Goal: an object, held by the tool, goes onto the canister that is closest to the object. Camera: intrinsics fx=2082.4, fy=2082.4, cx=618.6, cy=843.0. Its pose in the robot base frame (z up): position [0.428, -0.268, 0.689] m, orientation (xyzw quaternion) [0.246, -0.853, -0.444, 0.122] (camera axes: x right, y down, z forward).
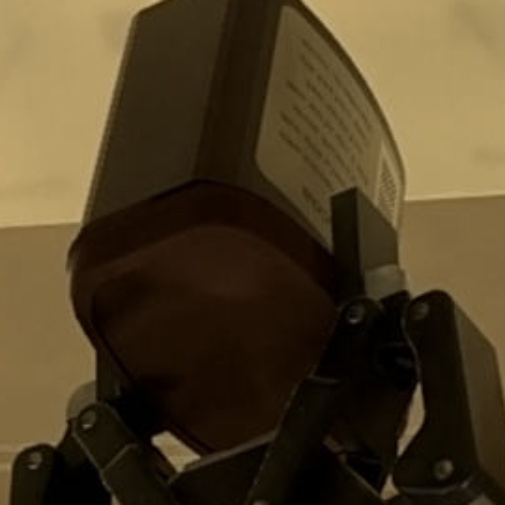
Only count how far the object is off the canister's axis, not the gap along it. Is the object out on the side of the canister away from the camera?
No
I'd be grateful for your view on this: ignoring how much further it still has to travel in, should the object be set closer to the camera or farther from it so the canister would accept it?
farther
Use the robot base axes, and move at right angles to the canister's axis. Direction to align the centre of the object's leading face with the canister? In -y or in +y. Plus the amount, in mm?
20.2 mm +y
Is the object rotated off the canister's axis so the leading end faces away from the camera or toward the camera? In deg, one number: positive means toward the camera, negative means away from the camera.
4
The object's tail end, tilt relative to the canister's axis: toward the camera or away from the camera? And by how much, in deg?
4° away
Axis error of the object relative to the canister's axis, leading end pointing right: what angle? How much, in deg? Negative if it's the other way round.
-5
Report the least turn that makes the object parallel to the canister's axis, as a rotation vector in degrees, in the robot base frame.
[2, 6, 0]
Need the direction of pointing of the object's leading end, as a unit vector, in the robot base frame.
[0.10, -0.04, -0.99]
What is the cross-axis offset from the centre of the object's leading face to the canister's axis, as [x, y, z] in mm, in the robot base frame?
[-1.9, 20.2, 0.0]
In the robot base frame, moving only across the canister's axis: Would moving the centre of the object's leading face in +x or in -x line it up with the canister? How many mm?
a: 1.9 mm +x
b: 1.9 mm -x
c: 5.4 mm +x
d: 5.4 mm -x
b
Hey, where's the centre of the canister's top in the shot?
(234, 324)
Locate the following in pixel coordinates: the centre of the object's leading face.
(247, 331)
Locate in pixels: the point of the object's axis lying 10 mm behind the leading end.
(246, 359)
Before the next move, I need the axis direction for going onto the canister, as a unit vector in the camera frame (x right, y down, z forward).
[0.01, -0.82, 0.58]
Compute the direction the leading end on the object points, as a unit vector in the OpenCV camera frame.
[-0.05, -0.86, 0.50]
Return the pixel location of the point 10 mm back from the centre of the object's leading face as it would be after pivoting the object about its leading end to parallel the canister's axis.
(243, 357)
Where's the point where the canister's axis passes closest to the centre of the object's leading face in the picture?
(224, 382)
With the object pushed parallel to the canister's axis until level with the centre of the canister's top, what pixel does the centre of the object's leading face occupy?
(257, 273)
